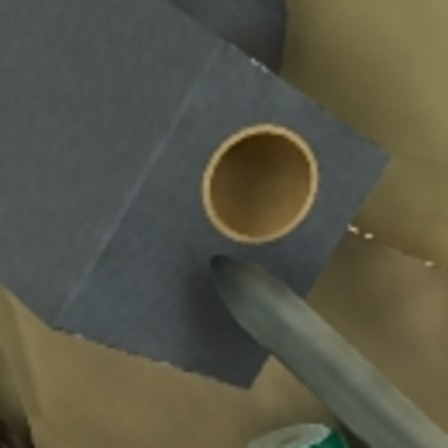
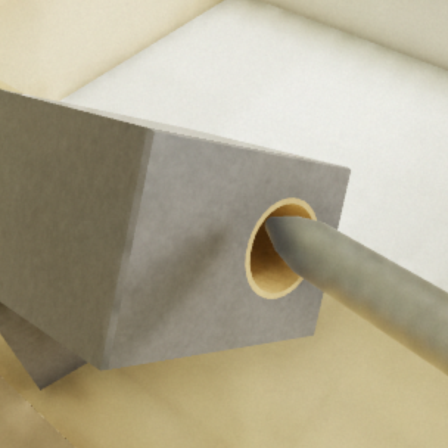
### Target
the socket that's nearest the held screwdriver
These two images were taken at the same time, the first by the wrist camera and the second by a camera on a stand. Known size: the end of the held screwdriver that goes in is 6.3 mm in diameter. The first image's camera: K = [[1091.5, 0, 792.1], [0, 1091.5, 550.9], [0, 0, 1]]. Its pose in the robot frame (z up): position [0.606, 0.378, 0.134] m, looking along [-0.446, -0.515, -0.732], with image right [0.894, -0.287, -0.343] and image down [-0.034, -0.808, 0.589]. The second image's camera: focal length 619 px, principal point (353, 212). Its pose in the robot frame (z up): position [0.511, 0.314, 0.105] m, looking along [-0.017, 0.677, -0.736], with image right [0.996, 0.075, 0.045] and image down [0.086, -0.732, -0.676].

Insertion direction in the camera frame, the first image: [-0.77, -0.55, 0.33]
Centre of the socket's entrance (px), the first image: (262, 185)
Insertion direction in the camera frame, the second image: [-0.79, -0.23, 0.57]
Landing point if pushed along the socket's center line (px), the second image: (241, 213)
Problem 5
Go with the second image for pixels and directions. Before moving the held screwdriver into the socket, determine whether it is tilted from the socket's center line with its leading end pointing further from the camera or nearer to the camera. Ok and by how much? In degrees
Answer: Further, 5°
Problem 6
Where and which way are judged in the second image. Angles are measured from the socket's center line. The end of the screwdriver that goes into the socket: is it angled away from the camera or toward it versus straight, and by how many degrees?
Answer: Away from the camera, 5°
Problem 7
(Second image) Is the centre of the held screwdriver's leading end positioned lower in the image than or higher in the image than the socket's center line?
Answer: Higher
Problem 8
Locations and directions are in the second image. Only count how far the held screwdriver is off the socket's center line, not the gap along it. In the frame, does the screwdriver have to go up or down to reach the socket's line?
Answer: It has to go down in the frame.
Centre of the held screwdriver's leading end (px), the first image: (215, 259)
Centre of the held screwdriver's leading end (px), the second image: (269, 223)
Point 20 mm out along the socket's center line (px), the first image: (378, 270)
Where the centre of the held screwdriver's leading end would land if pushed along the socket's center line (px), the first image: (189, 239)
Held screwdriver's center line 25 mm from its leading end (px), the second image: (436, 324)
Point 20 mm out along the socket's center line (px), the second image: (411, 295)
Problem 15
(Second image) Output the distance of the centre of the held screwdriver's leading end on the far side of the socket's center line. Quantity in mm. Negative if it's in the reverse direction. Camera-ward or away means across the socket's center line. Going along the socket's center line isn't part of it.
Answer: -9.5
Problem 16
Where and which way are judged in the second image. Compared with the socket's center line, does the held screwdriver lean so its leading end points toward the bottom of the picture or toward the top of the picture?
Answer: Up
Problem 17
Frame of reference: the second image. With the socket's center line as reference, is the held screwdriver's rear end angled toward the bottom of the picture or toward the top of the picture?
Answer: Down
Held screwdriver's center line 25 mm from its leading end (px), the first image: (370, 406)
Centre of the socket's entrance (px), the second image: (284, 248)
